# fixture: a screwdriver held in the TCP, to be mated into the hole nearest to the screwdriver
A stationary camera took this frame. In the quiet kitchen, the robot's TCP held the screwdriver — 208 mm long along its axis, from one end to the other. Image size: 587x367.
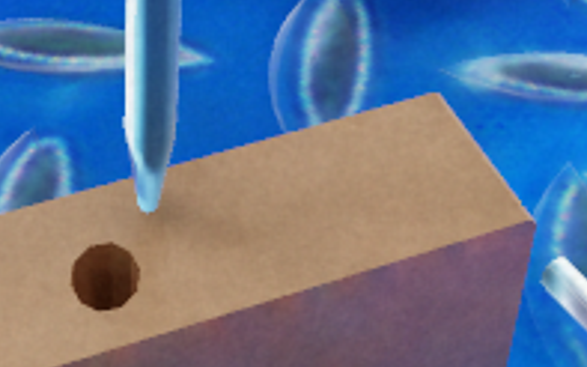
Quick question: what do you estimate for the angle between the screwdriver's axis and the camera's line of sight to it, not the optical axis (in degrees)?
45°
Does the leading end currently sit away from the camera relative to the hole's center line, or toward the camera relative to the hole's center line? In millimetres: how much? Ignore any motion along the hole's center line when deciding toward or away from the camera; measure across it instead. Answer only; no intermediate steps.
away, 8.1 mm
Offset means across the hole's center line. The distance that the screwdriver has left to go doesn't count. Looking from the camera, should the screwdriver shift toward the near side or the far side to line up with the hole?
Near side
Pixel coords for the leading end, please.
x=148, y=202
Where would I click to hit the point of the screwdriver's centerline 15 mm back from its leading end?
x=148, y=65
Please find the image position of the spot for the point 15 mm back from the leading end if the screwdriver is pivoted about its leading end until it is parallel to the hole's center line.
x=148, y=66
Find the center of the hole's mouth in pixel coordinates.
x=105, y=276
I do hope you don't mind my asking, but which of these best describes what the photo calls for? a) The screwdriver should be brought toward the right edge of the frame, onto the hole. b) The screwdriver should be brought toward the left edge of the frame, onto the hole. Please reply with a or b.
b
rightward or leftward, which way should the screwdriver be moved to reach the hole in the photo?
leftward
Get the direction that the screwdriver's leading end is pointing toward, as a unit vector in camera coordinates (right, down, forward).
[-0.04, 0.69, 0.73]
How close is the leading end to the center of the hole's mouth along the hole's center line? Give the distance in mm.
0.1 mm
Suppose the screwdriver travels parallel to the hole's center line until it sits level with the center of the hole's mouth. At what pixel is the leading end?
x=148, y=204
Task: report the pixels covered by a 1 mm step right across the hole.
12.5
